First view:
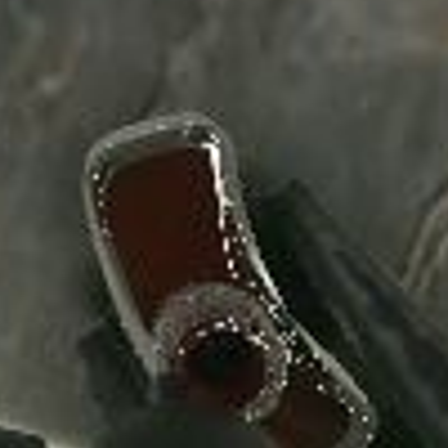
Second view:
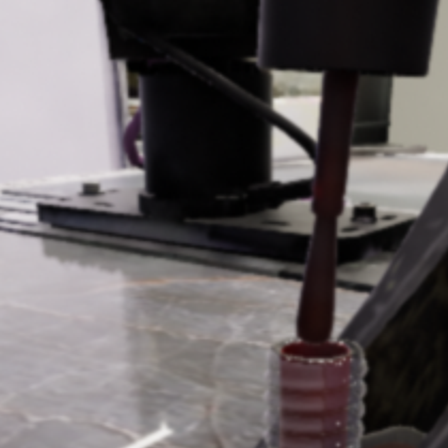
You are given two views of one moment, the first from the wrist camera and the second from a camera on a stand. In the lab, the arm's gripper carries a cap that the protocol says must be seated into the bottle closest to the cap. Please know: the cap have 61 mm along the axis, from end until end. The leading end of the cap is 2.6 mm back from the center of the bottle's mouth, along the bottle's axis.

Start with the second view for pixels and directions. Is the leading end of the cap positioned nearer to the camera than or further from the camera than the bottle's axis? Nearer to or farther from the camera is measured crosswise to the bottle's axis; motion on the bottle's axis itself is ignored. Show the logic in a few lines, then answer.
The second view: leading end at (312, 340), bottle at (315, 349)
The first view: leading end at (172, 385), bottle at (223, 372)
Let g be the gap along the axis, d the offset away from the second view's camera, and s the offset to the right in the second view
s ≈ -0.3 mm
In the second view it looks 0.9 mm out along the axis: 0.95 g + 0.32 d = 0.9
In the first view it looks -4.6 mm across the axis (right is positive): 1.0 d - 0.07 s = -4.6
Solving: g = 2.5 mm, d = -4.6 mm
Answer: Nearer
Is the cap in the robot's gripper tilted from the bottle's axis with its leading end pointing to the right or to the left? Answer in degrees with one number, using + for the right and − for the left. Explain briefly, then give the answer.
Leading end at (312, 340)
20 mm back along its center line: (333, 133)
If it were straight, that would be at (320, 132)
The difference has a component of 13.1 px to the right
At about 10.89 px/mm, that's 13.1 / 10.89 = 1.2 mm
Its tail end leans asin(1.2 / 20) = 3° that way, so its leading end points to the left
Answer: -3
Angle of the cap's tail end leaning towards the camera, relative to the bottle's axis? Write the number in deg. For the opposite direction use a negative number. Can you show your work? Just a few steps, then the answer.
If it were straight, the cap would be seen about 72° from end-on
It's seen about 71° from end-on
Its tail end leans 72 - 71 = 1° nearer to the camera, so its leading end points further from the camera
Answer: 1
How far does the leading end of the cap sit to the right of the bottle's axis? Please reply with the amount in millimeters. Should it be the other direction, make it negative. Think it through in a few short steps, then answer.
Leading end at (312, 340), bottle at (315, 349)
Gap along the axis ≈ 2.6 mm
Pushed straight in, it lands at (312, 363)
Its miss has a component of 2.9 px to the left
Scale that way ≈ 9.09 px/mm
Offset = 2.9 / 9.09 = 0.3 mm
Answer: -0.3
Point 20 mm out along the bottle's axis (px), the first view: (239, 439)
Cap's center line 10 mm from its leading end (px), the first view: (175, 425)
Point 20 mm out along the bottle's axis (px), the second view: (323, 158)
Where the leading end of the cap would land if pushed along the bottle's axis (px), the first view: (171, 378)
